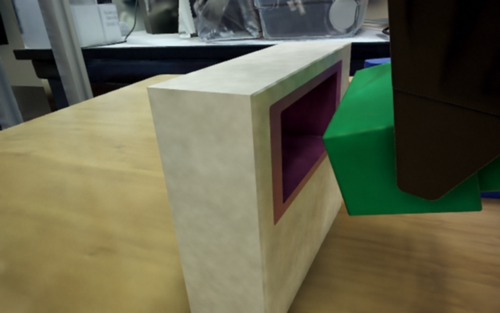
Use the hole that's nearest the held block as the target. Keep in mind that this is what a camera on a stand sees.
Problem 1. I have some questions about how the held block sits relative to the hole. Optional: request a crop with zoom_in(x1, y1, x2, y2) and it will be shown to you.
zoom_in(190, 40, 450, 300)
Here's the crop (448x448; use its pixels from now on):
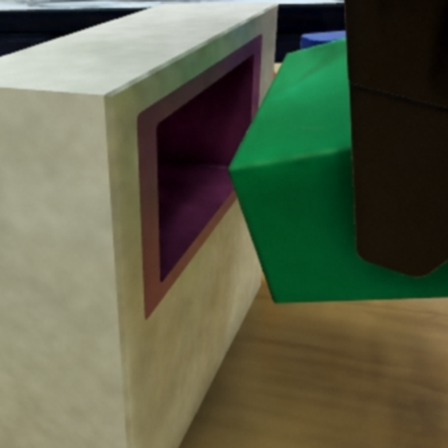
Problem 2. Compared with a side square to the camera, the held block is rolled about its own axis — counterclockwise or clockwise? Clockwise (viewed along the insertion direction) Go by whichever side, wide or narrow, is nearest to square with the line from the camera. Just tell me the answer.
counterclockwise
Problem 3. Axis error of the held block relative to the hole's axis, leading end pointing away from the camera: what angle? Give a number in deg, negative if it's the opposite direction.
5.3
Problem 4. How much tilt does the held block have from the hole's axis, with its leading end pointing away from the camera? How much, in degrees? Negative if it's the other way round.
5.3
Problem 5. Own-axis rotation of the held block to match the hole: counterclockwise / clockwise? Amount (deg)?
clockwise, 8.0 deg
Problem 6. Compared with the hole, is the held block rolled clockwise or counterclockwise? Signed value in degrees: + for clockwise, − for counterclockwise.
-8.0
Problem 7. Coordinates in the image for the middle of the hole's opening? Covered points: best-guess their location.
(213, 153)
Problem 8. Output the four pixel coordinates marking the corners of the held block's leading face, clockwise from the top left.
(286, 52), (315, 157), (274, 305), (226, 169)
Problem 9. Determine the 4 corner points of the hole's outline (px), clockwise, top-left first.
(156, 124), (254, 53), (248, 170), (160, 284)
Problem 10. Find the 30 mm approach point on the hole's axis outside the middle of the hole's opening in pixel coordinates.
(345, 168)
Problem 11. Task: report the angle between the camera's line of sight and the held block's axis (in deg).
74.7 deg
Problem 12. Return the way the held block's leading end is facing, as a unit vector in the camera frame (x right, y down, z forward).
[-0.83, 0.13, 0.54]
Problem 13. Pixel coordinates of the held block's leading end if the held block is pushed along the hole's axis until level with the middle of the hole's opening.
(213, 154)
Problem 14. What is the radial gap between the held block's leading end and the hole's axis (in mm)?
0 mm
